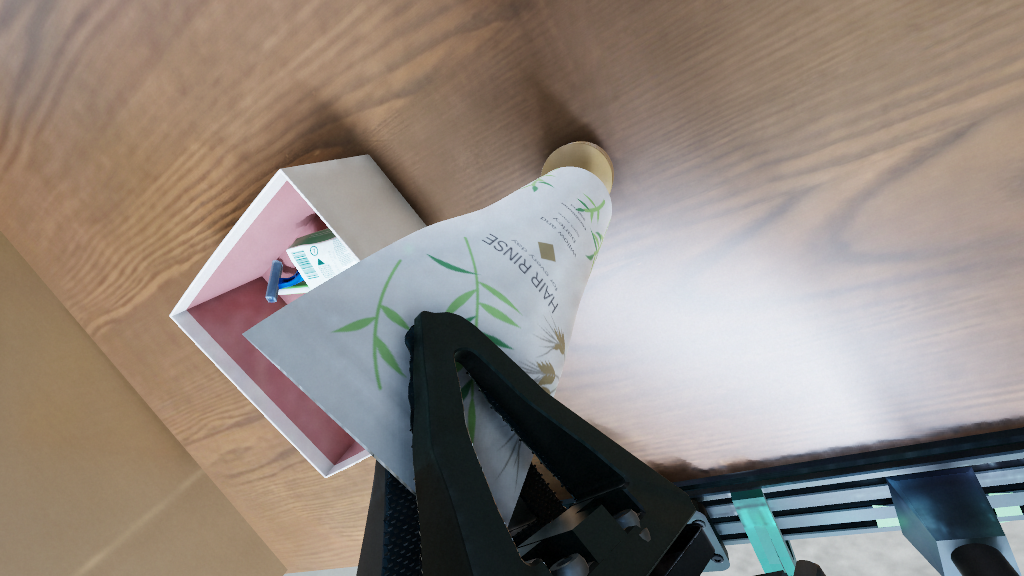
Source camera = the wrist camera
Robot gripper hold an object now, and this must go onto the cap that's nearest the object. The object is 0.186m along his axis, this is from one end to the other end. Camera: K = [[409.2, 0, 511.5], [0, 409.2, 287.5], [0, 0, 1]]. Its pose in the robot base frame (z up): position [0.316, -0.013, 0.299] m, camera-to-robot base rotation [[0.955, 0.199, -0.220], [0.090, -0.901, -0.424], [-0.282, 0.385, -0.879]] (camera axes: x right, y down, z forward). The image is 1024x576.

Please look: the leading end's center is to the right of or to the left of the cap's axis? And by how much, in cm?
0.26 cm right
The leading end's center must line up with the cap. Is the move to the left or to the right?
left
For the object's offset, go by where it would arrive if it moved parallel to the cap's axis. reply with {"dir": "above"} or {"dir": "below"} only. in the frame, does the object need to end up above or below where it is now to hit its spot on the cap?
{"dir": "above"}
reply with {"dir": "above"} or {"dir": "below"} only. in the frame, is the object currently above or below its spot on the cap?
{"dir": "below"}
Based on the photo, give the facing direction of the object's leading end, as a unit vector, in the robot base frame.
[0.06, 0.09, -0.99]
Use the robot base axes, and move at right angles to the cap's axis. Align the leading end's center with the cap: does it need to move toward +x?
no
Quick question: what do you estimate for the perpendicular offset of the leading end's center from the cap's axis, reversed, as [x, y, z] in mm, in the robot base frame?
[-3.6, 10.1, 0.0]
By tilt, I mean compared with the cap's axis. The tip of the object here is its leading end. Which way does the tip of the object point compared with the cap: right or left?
Right
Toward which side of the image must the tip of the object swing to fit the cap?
Left
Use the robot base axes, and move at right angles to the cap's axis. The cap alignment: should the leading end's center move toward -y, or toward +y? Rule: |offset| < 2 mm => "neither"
+y
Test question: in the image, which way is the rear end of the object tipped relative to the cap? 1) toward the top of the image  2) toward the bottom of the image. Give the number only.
2
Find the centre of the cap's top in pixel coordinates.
[575, 181]
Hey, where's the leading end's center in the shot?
[570, 208]
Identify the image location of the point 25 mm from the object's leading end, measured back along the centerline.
[560, 221]
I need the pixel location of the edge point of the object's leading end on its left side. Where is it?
[531, 204]
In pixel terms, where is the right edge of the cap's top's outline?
[612, 183]
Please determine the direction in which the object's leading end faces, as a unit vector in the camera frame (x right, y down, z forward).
[0.35, -0.45, 0.82]
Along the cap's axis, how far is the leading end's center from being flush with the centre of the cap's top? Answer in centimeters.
Hard to tell when looking along the axis: roughly 2.50 to 5.40 cm. A look from the side would help.
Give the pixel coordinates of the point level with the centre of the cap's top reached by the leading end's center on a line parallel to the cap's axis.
[578, 197]
